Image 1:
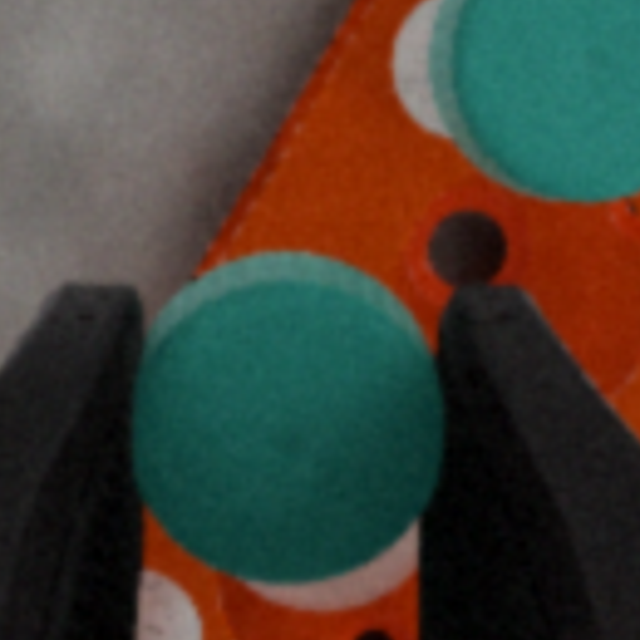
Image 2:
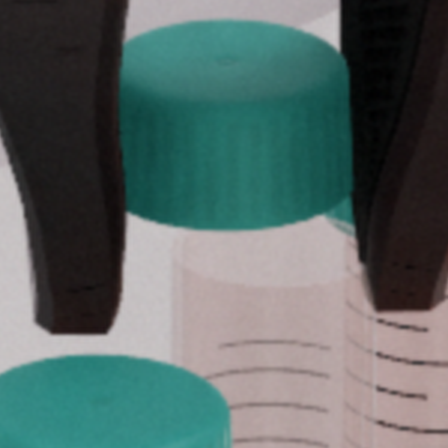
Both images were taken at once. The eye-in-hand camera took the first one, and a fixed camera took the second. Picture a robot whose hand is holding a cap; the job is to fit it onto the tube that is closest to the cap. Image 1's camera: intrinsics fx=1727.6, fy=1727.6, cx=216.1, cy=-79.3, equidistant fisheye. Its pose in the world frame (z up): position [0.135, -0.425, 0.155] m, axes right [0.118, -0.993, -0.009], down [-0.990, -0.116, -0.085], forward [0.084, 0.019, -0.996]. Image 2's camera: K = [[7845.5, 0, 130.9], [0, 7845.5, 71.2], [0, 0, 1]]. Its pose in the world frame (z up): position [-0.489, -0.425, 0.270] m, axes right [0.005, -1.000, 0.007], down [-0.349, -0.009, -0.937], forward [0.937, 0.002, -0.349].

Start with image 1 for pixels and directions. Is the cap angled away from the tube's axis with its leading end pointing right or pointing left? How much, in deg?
1 degree right
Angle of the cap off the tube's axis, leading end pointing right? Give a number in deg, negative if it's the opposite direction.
1
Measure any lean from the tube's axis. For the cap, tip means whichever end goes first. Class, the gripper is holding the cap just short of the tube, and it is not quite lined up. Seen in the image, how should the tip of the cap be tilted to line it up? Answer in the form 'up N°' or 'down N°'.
down 2°
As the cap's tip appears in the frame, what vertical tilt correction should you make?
Tip tilted down
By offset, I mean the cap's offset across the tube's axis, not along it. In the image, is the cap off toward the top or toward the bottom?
Top
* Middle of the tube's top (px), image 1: x=324, y=500
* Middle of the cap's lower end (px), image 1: x=284, y=402
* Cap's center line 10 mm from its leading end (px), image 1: x=287, y=437
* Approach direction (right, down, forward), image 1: [0.01, 0.09, 1.00]
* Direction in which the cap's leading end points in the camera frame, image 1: [0.02, 0.05, 1.00]
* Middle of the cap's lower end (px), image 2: x=226, y=180
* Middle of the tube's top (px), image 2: x=274, y=248
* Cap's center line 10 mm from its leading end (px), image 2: x=226, y=68
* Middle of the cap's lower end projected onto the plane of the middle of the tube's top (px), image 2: x=226, y=214
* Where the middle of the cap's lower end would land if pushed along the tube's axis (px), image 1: x=283, y=394
